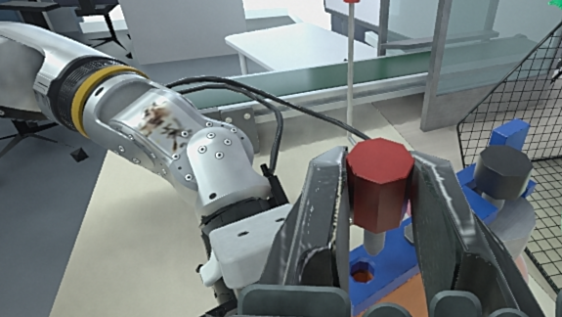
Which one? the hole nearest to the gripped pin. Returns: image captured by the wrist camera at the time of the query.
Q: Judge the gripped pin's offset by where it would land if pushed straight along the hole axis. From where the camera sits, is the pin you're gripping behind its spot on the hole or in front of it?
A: Behind
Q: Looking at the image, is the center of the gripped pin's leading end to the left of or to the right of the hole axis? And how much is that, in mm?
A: Right, 3 mm
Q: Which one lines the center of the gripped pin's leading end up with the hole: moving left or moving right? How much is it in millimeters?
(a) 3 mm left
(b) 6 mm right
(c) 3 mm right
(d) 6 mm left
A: a
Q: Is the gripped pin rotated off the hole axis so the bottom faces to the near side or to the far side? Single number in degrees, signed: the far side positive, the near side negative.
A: 4.2
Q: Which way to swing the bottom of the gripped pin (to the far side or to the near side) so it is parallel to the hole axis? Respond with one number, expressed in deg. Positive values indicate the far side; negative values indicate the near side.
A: -4.2
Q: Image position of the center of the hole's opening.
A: x=362, y=270
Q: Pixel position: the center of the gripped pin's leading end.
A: x=372, y=250
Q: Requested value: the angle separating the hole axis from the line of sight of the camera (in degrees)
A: 34.8°
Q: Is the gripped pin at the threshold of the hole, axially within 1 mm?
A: No
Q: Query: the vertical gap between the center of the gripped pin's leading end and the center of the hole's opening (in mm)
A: 8 mm
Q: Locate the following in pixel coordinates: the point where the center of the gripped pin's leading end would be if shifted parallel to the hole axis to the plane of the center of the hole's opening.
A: x=371, y=265
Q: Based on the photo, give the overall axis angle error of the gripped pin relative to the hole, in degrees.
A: 4.2°
